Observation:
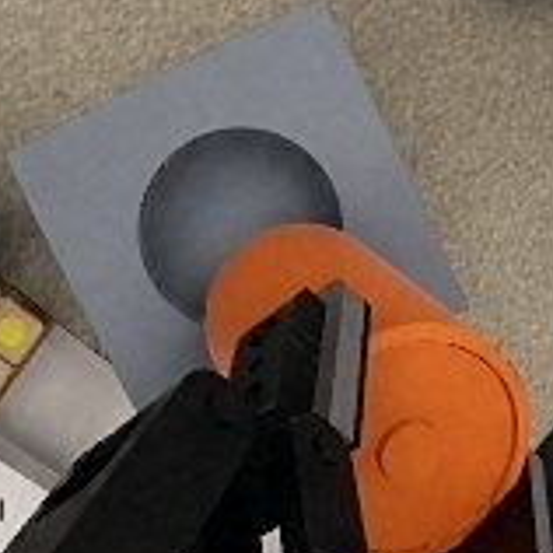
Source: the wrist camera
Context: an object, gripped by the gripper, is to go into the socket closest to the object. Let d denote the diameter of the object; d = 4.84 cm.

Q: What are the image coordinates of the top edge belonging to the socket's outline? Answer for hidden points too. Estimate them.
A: (240,127)
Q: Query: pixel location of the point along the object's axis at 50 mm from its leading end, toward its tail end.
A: (359,389)
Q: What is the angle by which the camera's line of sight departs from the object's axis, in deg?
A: 23°
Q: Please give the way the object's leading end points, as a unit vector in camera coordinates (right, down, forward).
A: [-0.28, -0.36, 0.89]
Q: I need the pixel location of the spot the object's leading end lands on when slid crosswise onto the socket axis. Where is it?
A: (242,230)
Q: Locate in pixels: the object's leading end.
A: (298,316)
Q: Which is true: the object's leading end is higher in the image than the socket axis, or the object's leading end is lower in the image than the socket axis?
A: lower
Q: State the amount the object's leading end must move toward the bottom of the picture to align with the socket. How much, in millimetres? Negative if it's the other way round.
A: -21.9
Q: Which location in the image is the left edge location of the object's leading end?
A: (204,322)
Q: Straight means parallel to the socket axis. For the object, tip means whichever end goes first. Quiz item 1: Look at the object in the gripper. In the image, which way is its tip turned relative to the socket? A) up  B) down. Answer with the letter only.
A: A
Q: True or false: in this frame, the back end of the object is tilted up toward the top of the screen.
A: False
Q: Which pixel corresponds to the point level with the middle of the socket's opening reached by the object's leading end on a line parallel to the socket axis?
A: (296,313)
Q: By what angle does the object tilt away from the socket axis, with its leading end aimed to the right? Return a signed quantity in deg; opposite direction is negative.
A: -8
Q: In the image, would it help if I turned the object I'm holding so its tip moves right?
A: Yes
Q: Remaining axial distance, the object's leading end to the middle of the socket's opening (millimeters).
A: Can't tell exactly from nearly end-on: about 0 to 25 mm. A look from the side would help.
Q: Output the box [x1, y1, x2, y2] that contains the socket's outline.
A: [139, 128, 342, 331]
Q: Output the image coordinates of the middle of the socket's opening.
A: (240,229)
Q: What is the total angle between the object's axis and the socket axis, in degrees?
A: 14°
